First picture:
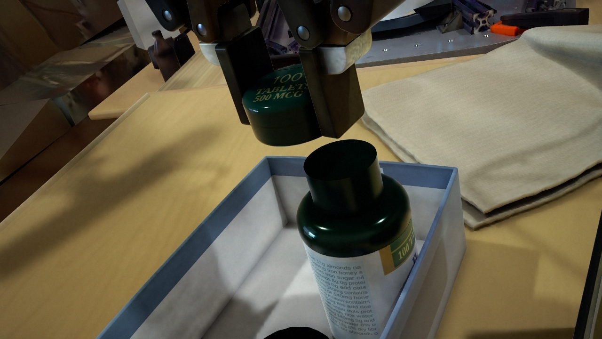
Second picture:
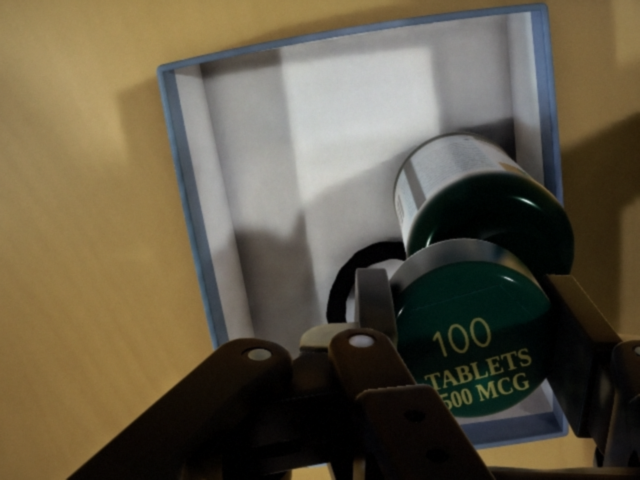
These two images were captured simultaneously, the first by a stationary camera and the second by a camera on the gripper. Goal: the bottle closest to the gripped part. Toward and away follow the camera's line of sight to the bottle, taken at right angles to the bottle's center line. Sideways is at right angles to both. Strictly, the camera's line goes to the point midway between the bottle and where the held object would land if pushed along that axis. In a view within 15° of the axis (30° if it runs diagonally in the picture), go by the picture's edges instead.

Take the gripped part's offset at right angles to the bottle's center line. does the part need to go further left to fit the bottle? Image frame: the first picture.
no
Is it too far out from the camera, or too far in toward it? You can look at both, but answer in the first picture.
Too far out from the camera, 10 mm.
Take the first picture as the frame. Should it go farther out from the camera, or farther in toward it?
Farther in toward the camera, 10 mm.
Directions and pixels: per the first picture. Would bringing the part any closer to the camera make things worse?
No
